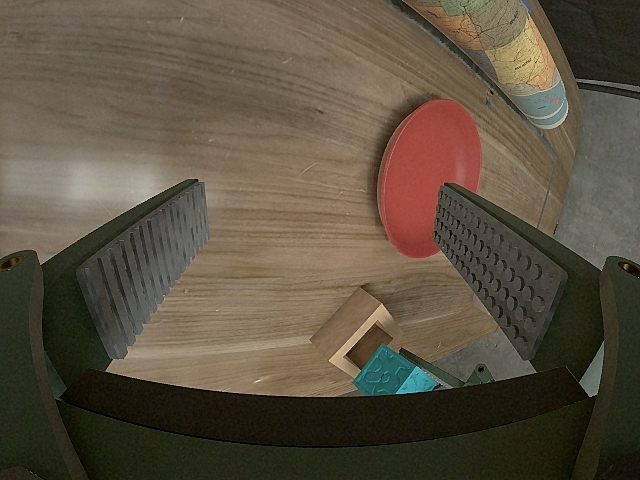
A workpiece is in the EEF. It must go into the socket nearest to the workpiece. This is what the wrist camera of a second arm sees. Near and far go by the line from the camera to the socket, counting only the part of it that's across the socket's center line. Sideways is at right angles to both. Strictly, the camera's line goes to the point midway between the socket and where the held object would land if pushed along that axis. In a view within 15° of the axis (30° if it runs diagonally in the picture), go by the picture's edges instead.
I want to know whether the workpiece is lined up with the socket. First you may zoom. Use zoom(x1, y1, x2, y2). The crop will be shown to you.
zoom(300, 290, 440, 430)
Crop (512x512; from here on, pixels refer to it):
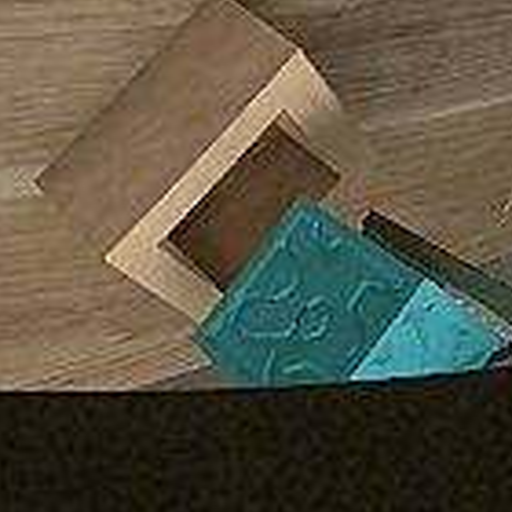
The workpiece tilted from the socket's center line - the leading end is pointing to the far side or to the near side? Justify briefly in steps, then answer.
If it were straight, the workpiece would be seen about 63° from end-on
It's seen about 51° from end-on
Its tail end leans 63 - 51 = 12° to the near side, so its leading end points to the far side
Answer: Far side
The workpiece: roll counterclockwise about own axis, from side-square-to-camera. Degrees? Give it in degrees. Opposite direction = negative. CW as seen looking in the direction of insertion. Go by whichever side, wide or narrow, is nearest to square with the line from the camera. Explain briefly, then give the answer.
Across its leading end, its midline runs from (239, 365) to (346, 228)
Square to the camera, that would run from (236, 364) to (348, 230)
So it's rolled about 4° counterclockwise
Answer: 4
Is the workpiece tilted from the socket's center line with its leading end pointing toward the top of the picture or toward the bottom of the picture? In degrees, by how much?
3 degrees down
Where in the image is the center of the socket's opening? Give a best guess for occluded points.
(256, 209)
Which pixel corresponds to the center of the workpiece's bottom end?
(293, 297)
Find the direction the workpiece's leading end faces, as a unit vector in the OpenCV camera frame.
[-0.46, -0.17, 0.87]
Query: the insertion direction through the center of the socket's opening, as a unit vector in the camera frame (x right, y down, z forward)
[-0.53, -0.35, 0.77]
